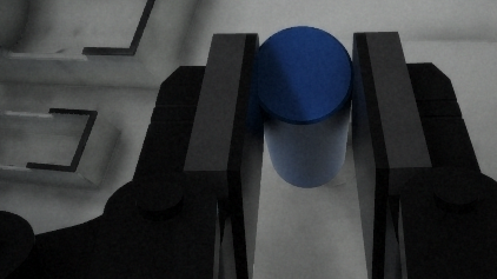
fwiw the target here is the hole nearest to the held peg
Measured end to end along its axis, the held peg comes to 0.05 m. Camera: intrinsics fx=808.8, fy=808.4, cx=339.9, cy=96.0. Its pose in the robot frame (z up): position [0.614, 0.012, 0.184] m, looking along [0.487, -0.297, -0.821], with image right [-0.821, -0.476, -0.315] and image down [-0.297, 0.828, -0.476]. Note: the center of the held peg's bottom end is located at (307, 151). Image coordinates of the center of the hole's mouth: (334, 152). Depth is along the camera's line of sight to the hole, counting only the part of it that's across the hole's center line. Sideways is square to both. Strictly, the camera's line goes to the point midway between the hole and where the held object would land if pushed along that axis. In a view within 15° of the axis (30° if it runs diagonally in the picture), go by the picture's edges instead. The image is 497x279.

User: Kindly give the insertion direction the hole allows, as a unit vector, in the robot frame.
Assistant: [0.00, 0.00, -1.00]
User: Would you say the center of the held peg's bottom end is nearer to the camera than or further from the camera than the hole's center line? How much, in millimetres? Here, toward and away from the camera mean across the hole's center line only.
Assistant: Nearer, 8 mm
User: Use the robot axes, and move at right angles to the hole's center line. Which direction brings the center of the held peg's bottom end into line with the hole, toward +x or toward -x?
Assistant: +x
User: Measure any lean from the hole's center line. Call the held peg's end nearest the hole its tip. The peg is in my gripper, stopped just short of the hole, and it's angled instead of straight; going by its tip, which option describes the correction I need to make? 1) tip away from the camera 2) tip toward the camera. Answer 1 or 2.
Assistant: 2
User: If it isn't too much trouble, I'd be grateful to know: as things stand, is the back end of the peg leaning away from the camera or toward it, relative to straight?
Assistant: Toward
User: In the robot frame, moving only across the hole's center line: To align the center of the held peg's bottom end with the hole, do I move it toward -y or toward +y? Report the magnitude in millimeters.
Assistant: -y, 7 mm
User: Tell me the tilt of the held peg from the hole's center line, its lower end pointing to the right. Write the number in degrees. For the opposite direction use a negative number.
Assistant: -9
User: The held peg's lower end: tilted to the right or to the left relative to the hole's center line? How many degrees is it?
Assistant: Left, 9°
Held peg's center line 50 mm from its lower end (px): (303, 74)
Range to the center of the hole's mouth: 19.2 cm
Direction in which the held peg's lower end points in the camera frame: [-0.03, 0.30, 0.95]
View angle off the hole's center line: 32°
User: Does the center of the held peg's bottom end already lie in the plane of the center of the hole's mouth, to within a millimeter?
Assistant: No
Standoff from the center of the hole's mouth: 19 mm
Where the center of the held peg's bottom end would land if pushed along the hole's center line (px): (336, 185)
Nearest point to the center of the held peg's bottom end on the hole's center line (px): (306, 115)
